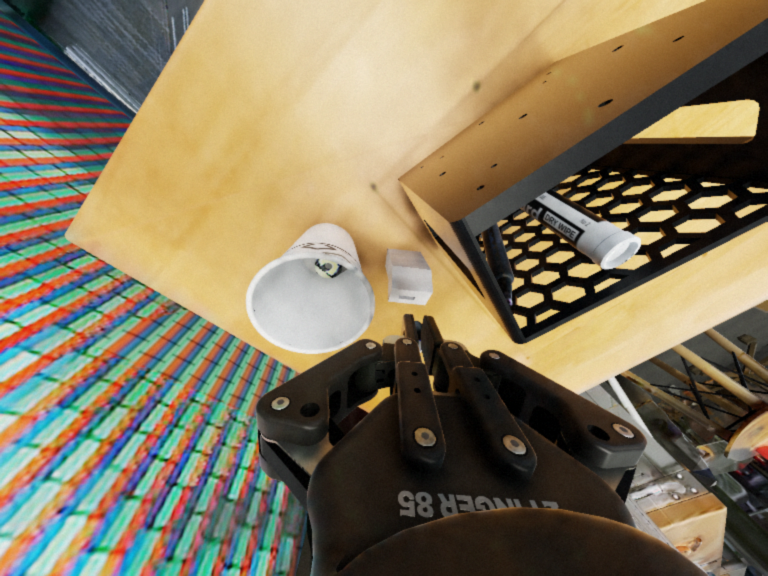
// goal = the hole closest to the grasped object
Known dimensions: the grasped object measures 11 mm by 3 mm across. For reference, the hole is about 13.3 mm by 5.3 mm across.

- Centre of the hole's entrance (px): [406, 297]
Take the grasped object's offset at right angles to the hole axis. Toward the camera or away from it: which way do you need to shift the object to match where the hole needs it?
Away
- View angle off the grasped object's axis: 62°
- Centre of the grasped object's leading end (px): [415, 321]
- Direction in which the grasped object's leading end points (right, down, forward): [0.11, -0.81, 0.58]
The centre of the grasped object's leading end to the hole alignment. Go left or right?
Left
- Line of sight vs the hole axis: 60°
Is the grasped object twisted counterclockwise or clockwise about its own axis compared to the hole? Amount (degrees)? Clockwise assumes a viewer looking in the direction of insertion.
Unclear from this view: somewhere between 10° clockwise and 22° counterclockwise. I'd look again from closer, or from another side.
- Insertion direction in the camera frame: [0.04, -0.85, 0.53]
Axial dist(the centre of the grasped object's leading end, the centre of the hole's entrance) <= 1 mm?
No
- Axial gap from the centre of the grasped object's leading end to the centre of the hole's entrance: 26.1 mm
